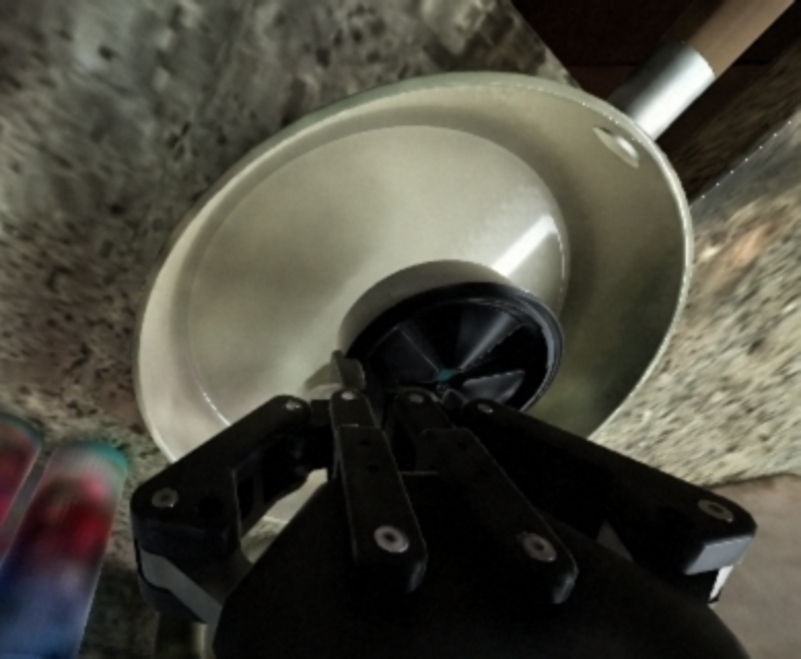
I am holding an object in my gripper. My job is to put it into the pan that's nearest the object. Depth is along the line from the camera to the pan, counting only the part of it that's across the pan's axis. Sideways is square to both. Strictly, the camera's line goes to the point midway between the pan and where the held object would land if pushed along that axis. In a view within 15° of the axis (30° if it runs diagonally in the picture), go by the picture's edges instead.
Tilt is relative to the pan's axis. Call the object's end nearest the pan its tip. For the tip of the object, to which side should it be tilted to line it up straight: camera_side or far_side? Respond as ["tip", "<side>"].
["tip", "camera_side"]

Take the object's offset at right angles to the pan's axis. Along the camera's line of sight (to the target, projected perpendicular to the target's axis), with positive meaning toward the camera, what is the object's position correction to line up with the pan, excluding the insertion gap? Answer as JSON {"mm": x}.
{"mm": -29.8}

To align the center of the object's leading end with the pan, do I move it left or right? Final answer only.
left

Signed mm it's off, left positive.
-21.1 mm
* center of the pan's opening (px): [403, 386]
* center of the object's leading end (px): [428, 343]
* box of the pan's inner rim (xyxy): [140, 85, 683, 528]
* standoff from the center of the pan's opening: 10.9 mm
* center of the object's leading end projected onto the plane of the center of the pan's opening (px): [419, 330]
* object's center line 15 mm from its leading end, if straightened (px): [441, 362]
